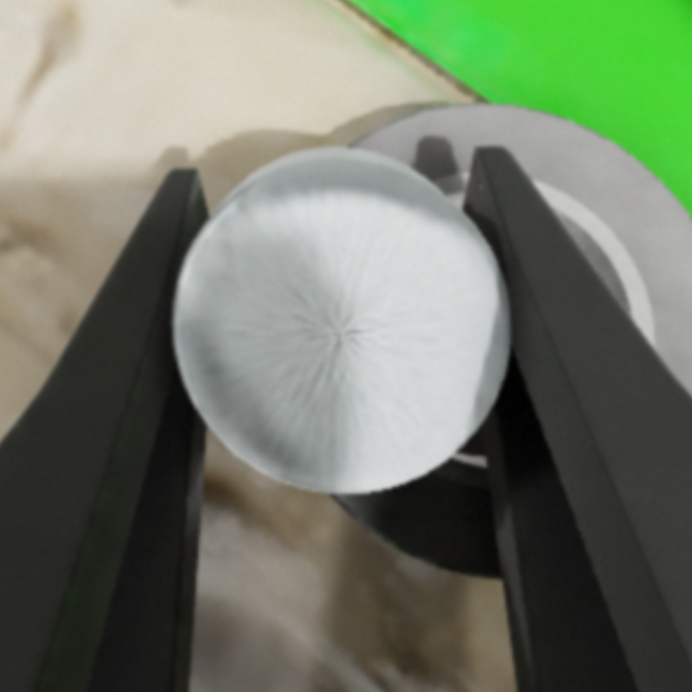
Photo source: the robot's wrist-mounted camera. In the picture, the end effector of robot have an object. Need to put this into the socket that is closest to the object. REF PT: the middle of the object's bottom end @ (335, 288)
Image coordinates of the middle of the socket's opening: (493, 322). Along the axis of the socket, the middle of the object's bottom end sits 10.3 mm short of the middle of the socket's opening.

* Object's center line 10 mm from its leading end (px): (337, 310)
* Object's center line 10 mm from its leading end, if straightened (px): (337, 280)
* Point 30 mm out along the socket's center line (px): (567, 309)
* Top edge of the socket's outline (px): (482, 189)
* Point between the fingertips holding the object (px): (332, 186)
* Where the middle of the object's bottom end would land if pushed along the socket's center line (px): (333, 295)

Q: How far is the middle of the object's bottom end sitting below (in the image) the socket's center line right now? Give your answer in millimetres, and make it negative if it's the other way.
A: -3.4

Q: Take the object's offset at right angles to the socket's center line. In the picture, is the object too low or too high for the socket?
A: It's too high in the picture.

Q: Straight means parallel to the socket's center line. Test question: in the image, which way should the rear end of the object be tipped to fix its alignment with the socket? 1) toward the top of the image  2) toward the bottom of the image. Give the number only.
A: 1

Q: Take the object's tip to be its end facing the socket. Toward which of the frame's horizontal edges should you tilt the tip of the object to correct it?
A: Toward the bottom edge
